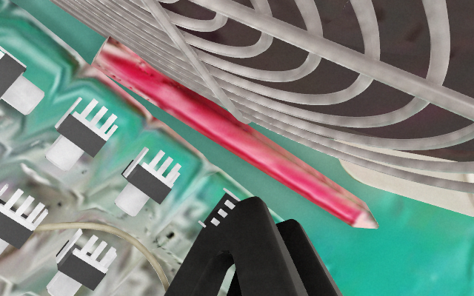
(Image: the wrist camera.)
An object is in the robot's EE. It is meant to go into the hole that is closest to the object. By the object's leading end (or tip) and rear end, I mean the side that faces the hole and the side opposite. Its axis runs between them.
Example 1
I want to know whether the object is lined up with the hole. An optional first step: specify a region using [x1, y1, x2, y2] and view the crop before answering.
[80, 76, 300, 296]
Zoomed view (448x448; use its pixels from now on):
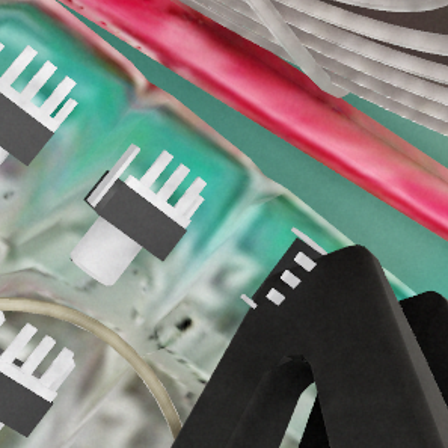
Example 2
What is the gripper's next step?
Tilt the object's rear end 10° left and 10° up in the image, pivoting on its leading end. Shift the object 2.0 mm left and 2.8 mm down in the image. Then push it straight in.
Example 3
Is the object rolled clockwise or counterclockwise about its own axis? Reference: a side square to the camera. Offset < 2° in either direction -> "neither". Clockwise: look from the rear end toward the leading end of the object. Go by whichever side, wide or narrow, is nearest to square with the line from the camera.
neither
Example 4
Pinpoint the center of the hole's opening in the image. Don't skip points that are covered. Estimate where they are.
(264, 294)
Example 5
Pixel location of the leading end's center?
(285, 275)
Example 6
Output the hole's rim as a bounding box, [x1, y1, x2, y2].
[153, 181, 365, 404]
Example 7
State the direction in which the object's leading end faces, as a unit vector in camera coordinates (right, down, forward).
[-0.56, -0.29, 0.78]
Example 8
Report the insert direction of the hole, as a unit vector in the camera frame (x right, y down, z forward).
[-0.40, -0.13, 0.91]
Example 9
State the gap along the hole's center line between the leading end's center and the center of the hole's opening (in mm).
2.2
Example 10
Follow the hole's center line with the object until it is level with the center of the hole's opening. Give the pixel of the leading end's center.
(278, 271)
